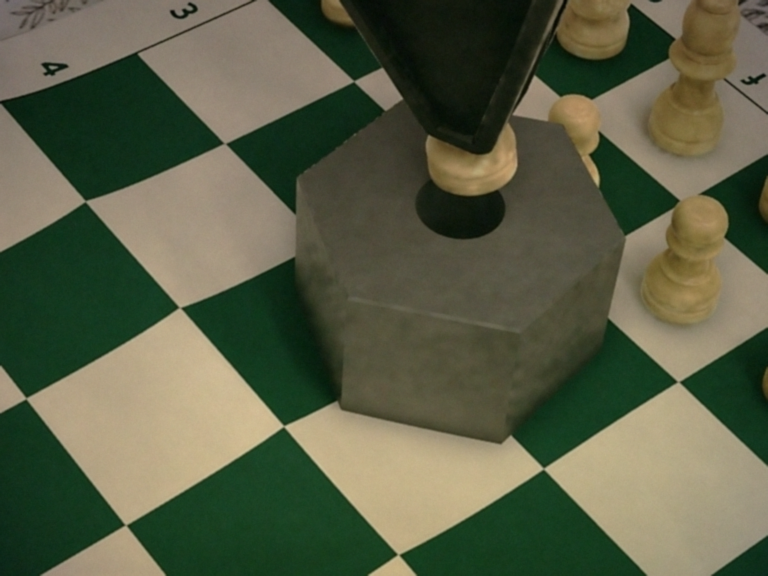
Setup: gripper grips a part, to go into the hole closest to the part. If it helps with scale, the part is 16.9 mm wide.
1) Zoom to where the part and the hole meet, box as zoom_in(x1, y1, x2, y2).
zoom_in(360, 120, 530, 290)
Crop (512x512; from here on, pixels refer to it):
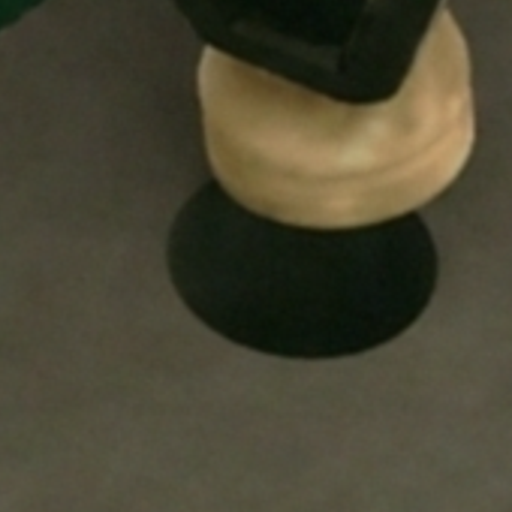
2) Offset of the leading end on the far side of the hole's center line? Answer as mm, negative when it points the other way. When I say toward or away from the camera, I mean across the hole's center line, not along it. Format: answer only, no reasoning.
-0.8
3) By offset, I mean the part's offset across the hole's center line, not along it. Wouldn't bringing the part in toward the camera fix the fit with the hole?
No
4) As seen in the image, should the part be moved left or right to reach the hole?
Left
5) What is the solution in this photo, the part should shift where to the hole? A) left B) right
A
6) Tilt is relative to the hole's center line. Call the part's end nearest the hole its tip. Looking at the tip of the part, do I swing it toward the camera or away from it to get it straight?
Away
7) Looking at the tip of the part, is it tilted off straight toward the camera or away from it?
Toward
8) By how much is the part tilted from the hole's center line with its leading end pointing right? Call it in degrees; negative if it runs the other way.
9.4
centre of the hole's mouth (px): (302, 258)
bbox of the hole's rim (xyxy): [166, 160, 438, 359]
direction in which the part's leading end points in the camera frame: [0.11, 0.68, 0.72]
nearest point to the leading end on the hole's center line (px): (317, 128)
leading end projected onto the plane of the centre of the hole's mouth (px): (323, 269)
